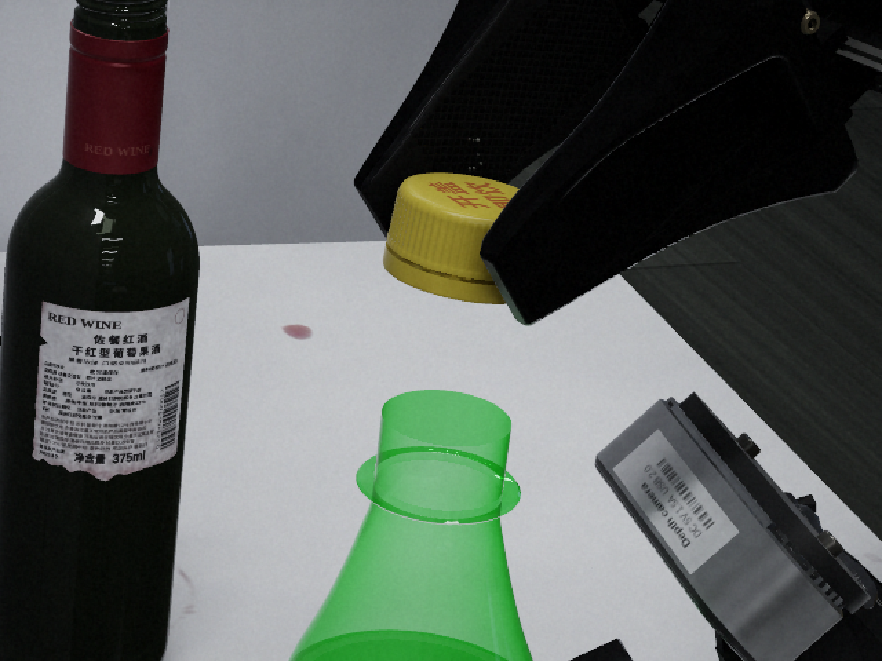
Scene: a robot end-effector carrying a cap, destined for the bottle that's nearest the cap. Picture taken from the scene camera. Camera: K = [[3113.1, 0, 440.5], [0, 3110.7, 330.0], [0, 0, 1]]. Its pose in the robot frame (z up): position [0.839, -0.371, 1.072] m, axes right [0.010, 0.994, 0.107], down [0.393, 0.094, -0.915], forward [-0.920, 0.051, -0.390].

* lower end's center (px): (459, 276)
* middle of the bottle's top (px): (446, 417)
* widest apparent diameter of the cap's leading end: 157 px
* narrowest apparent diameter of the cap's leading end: 47 px
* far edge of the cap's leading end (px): (462, 253)
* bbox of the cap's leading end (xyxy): [382, 249, 537, 304]
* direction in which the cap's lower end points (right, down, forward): [-0.18, 0.93, 0.32]
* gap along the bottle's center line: 30.2 mm
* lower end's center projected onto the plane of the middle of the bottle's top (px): (443, 416)

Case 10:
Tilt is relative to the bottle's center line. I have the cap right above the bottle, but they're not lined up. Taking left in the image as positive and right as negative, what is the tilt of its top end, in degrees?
-4°

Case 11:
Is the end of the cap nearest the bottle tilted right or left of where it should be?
left

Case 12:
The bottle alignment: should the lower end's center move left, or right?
right

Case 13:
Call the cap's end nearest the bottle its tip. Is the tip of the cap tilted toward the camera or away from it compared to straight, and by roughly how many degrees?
Toward the camera, 4°

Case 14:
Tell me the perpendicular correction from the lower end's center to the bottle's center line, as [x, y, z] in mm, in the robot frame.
[0.3, 0.7, 0.0]

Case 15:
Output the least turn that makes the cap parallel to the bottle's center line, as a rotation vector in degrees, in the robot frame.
[5, 4, 0]

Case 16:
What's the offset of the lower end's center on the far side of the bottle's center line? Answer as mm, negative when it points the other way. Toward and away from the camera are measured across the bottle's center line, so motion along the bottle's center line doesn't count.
0.2
